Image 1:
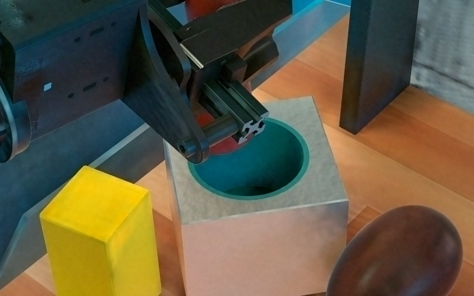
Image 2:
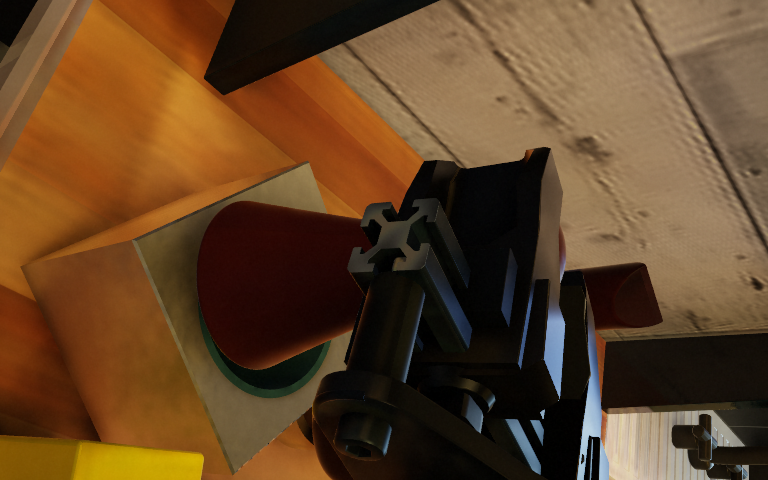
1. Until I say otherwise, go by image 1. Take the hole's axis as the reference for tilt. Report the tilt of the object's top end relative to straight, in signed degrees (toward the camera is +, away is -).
+3°
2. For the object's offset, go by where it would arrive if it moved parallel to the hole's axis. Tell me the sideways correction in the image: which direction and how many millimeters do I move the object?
Right, 15.7 mm
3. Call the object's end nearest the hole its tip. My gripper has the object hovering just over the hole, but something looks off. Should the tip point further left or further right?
Further right.
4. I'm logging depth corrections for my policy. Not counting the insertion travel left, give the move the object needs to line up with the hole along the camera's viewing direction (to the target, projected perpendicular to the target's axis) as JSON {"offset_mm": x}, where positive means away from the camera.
{"offset_mm": -8.8}
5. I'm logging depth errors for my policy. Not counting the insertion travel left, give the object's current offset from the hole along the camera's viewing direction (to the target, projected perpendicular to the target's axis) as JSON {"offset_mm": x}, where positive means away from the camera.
{"offset_mm": 8.8}
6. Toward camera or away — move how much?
8.8 mm toward the camera.
